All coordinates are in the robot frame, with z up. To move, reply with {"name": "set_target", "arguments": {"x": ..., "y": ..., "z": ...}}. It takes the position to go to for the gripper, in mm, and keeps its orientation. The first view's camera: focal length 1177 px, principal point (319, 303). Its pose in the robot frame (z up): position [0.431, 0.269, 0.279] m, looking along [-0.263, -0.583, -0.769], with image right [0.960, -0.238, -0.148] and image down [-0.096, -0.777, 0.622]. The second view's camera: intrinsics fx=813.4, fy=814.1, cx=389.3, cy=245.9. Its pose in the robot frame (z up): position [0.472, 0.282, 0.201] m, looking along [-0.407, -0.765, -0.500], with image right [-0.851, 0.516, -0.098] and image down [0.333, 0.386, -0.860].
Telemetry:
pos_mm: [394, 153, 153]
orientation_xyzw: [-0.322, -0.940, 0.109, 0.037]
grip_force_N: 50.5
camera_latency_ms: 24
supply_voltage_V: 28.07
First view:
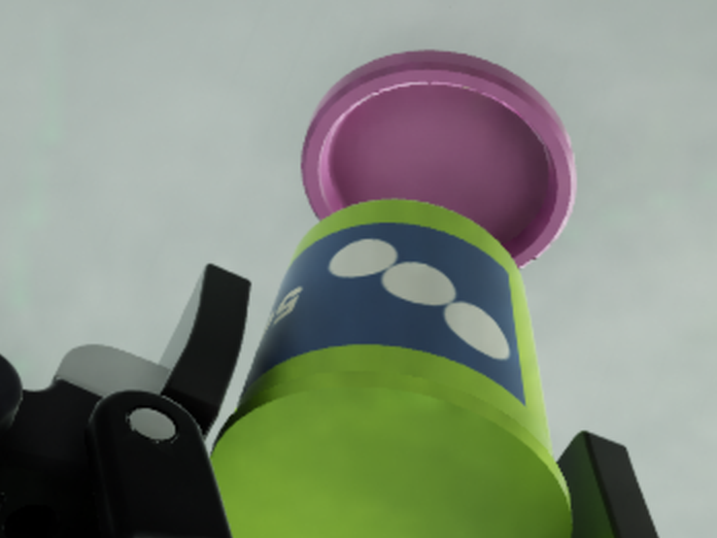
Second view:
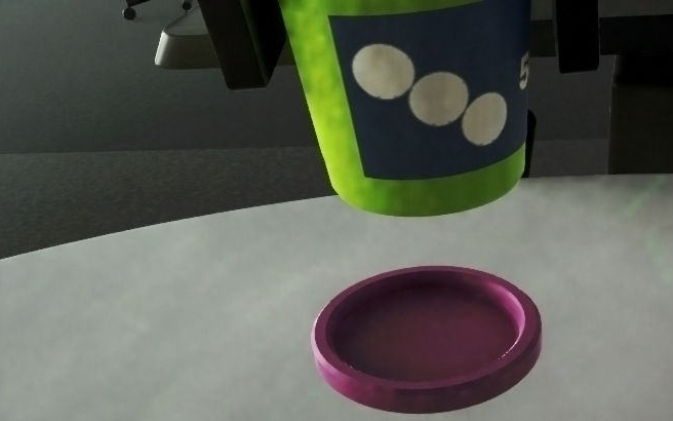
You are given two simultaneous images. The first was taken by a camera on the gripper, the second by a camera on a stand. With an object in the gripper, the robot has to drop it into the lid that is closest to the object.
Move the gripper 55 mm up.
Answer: {"name": "set_target", "arguments": {"x": 394, "y": 153, "z": 208}}
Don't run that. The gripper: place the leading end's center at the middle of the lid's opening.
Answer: {"name": "set_target", "arguments": {"x": 395, "y": 149, "z": 117}}
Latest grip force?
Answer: 50.5 N
